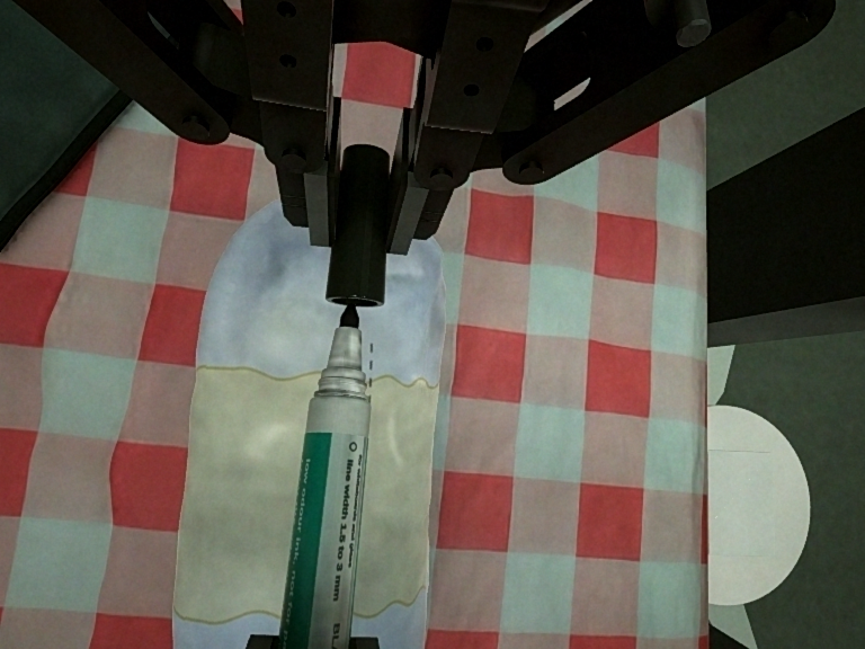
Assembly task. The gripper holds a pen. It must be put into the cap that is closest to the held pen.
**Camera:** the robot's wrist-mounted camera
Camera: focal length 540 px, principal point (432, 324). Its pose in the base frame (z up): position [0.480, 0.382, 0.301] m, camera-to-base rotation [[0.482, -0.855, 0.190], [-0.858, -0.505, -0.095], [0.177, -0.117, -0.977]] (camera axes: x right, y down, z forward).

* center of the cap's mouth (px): (355, 302)
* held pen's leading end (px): (351, 304)
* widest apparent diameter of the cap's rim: 46 px
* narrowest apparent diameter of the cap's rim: 7 px
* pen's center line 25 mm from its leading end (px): (341, 395)
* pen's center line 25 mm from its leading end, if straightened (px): (344, 397)
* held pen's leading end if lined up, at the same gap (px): (354, 306)
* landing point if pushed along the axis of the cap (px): (351, 300)
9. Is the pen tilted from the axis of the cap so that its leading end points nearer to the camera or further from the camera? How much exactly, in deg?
11.1 degrees further
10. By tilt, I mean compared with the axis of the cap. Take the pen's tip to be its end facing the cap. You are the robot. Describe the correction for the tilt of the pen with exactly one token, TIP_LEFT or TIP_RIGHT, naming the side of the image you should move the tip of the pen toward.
TIP_LEFT
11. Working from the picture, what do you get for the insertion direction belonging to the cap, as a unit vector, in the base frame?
[0.90, 0.44, 0.00]
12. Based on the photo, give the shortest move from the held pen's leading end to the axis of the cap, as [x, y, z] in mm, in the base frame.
[0.4, -0.9, -3.5]
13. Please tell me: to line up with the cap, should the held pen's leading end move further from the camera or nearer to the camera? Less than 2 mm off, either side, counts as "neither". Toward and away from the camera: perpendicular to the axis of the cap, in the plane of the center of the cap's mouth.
further
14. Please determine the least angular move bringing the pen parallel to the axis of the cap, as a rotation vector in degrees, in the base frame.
[5, -10, 2]
